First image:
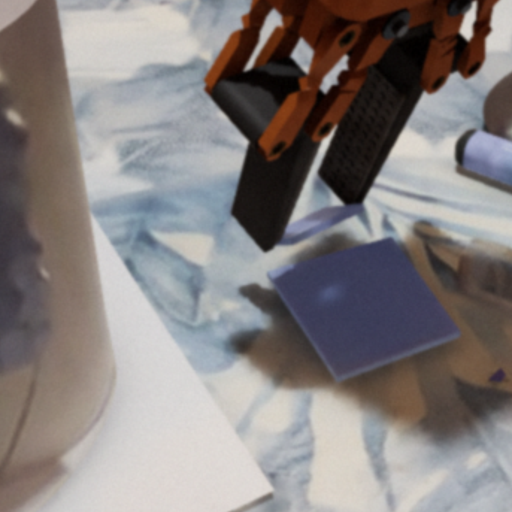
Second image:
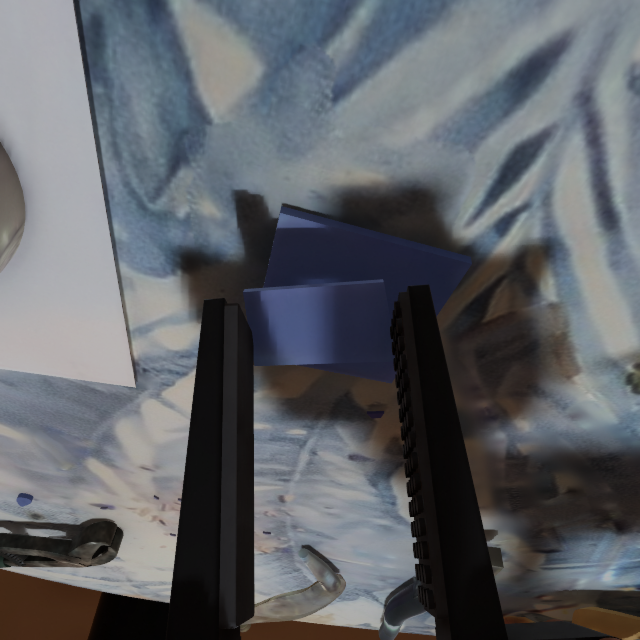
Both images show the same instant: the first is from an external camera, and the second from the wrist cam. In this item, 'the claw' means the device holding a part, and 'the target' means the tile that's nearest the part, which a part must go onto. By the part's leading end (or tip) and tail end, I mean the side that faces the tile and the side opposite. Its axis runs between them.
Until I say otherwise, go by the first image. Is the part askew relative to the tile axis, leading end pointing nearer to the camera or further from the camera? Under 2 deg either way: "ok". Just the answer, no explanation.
Nearer
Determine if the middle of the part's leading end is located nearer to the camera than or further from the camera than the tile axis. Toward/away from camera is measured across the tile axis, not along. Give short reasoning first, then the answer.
The first image: leading end at (313, 228), tile at (364, 299)
The second image: leading end at (321, 323), tile at (348, 312)
Let g be the gap along the axis, d the offset away from the first image's camera, and s the offset to the right in the first image
s ≈ -19.6 mm
In the first image it looks 26.9 mm out along the axis: 0.73 g + 0.69 d + 0.02 s = 26.9
In the second image it looks 3.0 mm out along the axis: 0.74 g - 0.52 d + 0.43 s = 3.0
Solving: g = 24.8 mm, d = 13.3 mm
Answer: Further
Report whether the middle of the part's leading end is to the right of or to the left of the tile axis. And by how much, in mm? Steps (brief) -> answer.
Leading end at (313, 228), tile at (364, 299)
Gap along the axis ≈ 25.1 mm
Pushed straight on, it lands at (314, 276)
Its miss has a component of 50.0 px to the left
Scale that way ≈ 2.55 px/mm
Offset = 50.0 / 2.55 = 19.6 mm
Answer: 19.6 mm left
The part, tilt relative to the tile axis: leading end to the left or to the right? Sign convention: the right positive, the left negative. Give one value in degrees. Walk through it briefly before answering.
Leading end at (313, 228)
10 mm back along its center line: (305, 203)
If it were straight, that would be at (313, 207)
The difference has a component of 7.8 px to the left
At about 2.67 px/mm, that's 7.8 / 2.67 = 2.9 mm
Its tail end leans asin(2.9 / 10) = 17° that way, so its leading end points to the right
Answer: +17
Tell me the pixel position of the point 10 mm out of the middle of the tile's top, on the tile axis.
(365, 280)
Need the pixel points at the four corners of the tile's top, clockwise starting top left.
(266, 271), (389, 233), (466, 329), (335, 377)
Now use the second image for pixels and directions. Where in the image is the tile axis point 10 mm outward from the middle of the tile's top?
(347, 337)
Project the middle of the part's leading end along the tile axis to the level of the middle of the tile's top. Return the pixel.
(327, 256)
